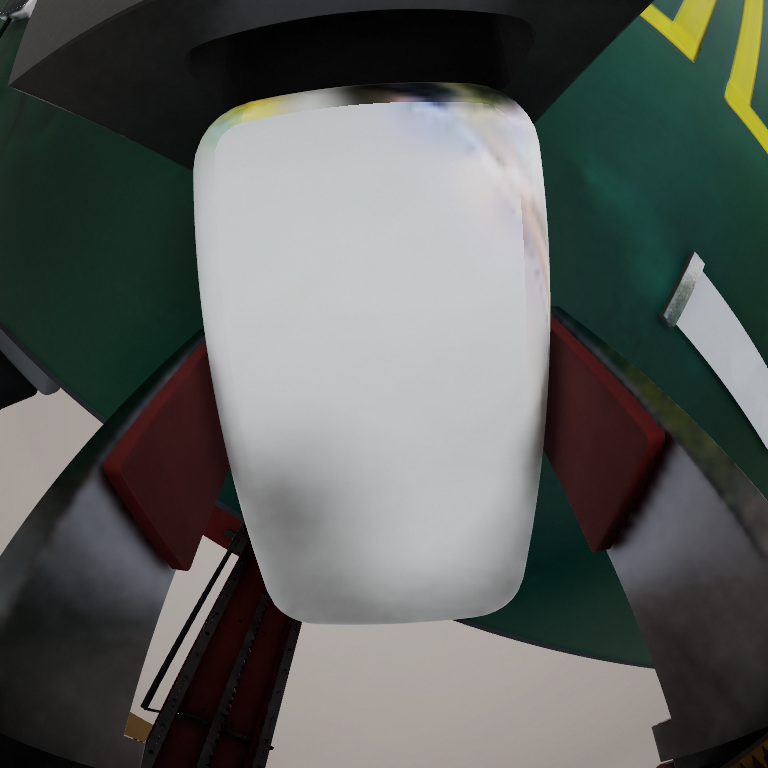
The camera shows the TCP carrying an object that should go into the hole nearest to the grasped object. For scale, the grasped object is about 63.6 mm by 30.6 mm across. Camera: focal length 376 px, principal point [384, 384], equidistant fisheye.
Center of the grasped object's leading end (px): [362, 107]
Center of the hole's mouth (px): [360, 60]
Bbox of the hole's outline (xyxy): [169, 21, 547, 117]
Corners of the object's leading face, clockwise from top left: [218, 103], [503, 80], [473, 128], [259, 144]
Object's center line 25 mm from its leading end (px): [370, 221]
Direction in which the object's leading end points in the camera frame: [-0.07, -0.96, -0.27]
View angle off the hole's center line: 55 degrees
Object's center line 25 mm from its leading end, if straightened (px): [369, 220]
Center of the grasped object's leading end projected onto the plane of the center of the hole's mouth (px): [360, 73]
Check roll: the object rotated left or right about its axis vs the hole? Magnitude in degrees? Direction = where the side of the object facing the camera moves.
1 degree right
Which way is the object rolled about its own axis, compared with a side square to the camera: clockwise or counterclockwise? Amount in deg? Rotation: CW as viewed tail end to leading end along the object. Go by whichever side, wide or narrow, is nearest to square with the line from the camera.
2 degrees counterclockwise
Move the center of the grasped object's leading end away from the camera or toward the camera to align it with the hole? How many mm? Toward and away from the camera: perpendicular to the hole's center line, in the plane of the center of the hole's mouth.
5.3 mm toward
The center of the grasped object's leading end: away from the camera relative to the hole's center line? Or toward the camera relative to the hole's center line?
Away
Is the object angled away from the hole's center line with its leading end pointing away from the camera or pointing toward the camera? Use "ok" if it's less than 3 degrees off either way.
ok
